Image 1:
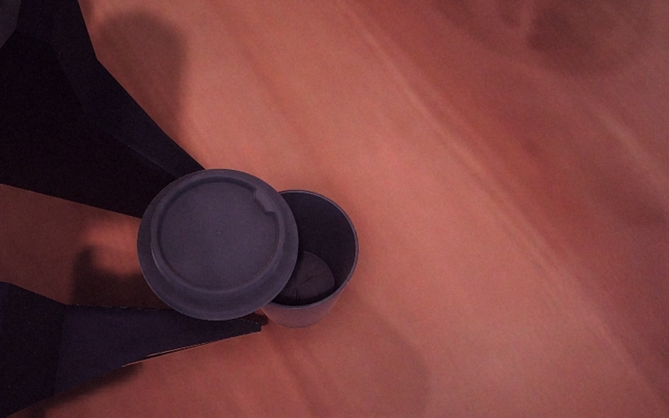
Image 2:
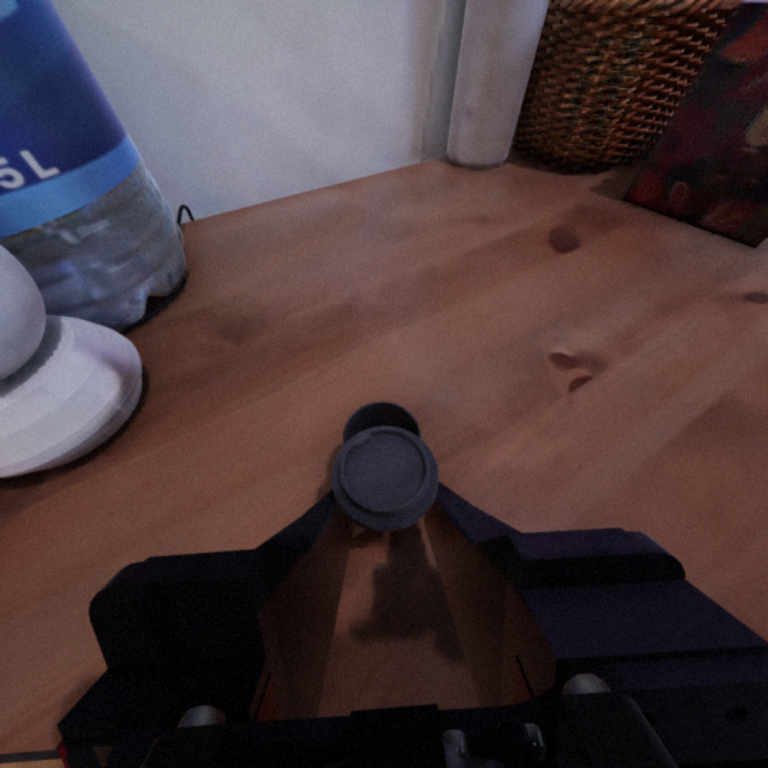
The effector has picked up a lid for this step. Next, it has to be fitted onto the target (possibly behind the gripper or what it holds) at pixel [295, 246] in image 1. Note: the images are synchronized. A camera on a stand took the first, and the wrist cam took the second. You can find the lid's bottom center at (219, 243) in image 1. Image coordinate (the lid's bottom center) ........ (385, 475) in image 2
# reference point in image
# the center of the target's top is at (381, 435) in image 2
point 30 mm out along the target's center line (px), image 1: (295, 194)
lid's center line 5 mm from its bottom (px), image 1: (219, 235)
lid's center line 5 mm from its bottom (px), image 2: (384, 469)
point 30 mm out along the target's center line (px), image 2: (379, 393)
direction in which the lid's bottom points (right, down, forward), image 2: [0.03, 0.63, 0.77]
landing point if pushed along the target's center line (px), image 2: (385, 479)
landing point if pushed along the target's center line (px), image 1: (222, 250)
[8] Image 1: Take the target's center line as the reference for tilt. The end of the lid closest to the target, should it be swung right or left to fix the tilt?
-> It should be swung right.
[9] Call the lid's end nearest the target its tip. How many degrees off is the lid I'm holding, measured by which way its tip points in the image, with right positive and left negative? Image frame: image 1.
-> -5.0°
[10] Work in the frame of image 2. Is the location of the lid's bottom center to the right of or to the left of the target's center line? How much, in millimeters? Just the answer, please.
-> right, 0.5 mm
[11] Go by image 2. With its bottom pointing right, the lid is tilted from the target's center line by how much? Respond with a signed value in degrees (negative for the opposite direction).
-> +0.7
